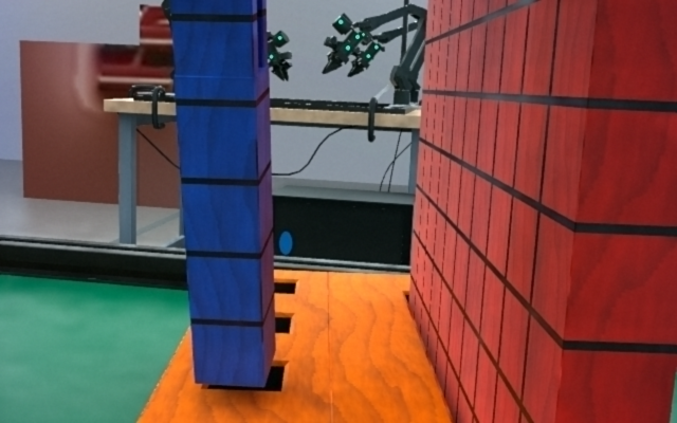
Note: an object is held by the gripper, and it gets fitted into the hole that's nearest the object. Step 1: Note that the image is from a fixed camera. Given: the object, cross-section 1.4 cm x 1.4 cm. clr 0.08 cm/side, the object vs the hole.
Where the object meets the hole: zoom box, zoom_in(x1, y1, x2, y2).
zoom_in(90, 43, 470, 423)
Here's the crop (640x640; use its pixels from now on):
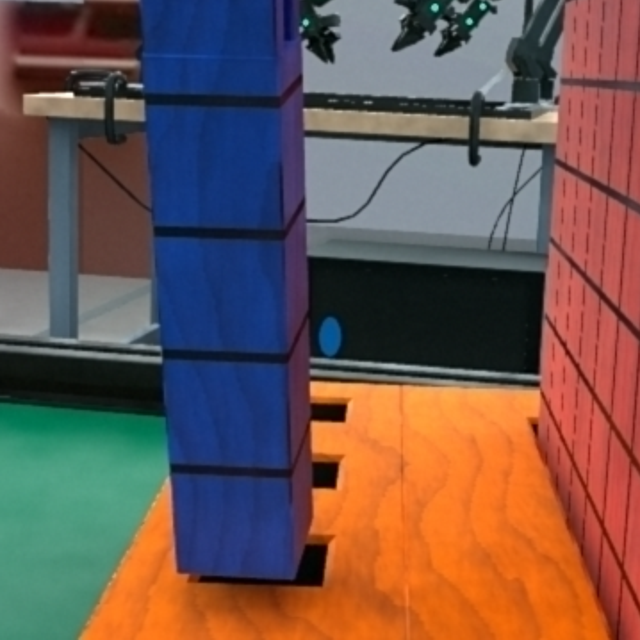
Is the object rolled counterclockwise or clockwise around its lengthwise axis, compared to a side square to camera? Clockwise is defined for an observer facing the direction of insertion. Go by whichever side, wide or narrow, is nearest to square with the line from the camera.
Clockwise
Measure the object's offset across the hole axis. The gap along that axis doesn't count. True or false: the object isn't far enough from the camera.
True
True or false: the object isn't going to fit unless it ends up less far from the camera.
False
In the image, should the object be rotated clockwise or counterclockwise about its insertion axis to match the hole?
counterclockwise
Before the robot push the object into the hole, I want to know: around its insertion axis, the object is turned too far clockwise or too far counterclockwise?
Too far clockwise
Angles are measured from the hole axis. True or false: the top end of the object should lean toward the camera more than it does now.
False
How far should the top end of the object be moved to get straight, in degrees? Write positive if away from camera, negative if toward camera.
+10.2°
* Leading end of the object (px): (247, 545)
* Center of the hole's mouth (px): (265, 557)
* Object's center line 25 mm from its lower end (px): (238, 356)
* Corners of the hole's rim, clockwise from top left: (211, 532), (332, 536), (325, 585), (191, 580)
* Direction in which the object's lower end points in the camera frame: [-0.01, 0.94, 0.34]
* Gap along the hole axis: 5.0 mm
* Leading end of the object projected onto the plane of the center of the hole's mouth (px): (246, 584)
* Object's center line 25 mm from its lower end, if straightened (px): (252, 344)
